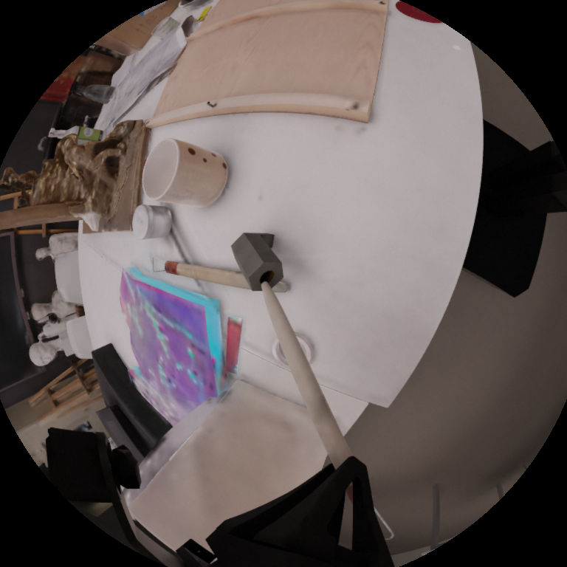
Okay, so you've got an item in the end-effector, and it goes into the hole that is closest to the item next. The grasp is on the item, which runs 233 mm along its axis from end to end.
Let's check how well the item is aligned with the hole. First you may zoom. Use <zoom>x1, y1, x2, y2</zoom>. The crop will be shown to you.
<zoom>230, 240, 330, 340</zoom>
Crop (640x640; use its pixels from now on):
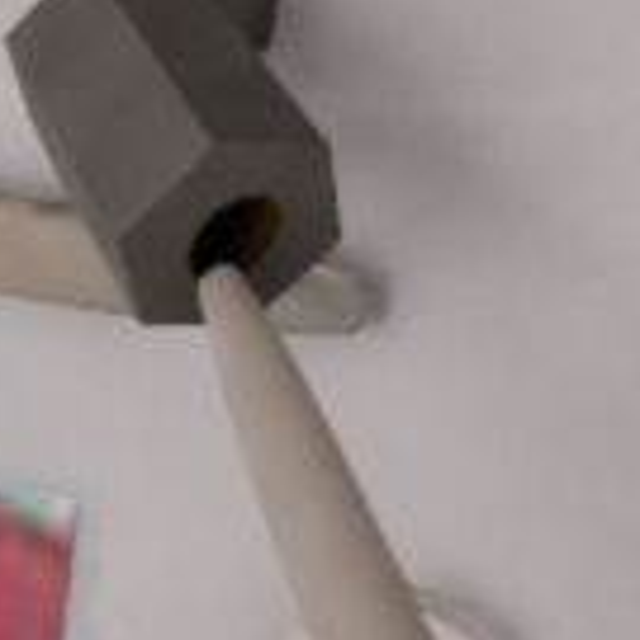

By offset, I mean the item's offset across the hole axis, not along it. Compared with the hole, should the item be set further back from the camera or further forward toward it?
Further forward

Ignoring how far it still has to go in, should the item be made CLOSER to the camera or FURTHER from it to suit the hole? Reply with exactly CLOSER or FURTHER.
CLOSER

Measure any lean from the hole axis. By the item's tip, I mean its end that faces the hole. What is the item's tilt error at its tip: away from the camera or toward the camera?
The tip is off by 2.7° away from the camera.

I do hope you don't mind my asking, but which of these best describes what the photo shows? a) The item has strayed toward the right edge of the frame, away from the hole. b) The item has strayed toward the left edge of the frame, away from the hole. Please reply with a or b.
b

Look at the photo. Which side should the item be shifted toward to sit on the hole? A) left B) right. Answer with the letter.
B

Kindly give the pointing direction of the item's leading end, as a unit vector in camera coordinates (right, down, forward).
[-0.34, -0.68, 0.65]

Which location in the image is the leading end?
(216, 277)

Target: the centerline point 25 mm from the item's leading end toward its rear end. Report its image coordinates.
(269, 401)

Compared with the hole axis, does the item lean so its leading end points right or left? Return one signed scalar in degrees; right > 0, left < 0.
6.6

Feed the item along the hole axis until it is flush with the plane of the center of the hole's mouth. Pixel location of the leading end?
(213, 272)

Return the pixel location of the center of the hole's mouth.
(234, 239)

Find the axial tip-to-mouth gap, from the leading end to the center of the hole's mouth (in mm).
1.2 mm
